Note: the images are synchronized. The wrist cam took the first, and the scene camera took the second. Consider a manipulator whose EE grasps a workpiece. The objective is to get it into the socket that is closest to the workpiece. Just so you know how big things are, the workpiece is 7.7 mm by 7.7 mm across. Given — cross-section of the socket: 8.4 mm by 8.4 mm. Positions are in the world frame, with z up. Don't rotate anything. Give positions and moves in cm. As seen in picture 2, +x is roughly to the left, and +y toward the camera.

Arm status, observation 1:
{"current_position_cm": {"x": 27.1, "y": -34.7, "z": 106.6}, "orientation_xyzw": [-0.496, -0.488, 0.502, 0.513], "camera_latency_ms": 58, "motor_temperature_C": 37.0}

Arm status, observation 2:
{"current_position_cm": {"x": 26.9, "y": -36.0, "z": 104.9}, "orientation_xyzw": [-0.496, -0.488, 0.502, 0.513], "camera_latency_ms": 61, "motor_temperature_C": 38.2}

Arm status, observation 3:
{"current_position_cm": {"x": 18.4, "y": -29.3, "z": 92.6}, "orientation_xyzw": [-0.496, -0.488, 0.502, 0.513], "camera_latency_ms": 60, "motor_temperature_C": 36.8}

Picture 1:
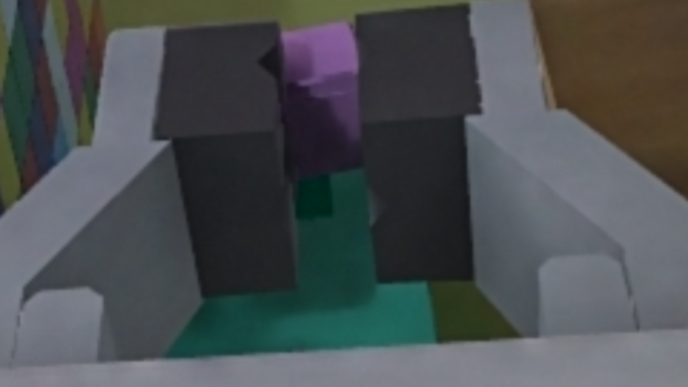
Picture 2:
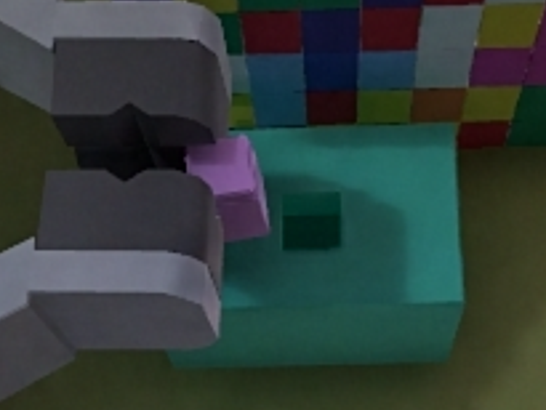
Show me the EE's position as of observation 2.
{"x": 26.9, "y": -36.0, "z": 104.9}
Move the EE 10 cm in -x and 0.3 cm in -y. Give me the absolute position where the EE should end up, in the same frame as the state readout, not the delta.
{"x": 8.4, "y": -29.6, "z": 92.6}
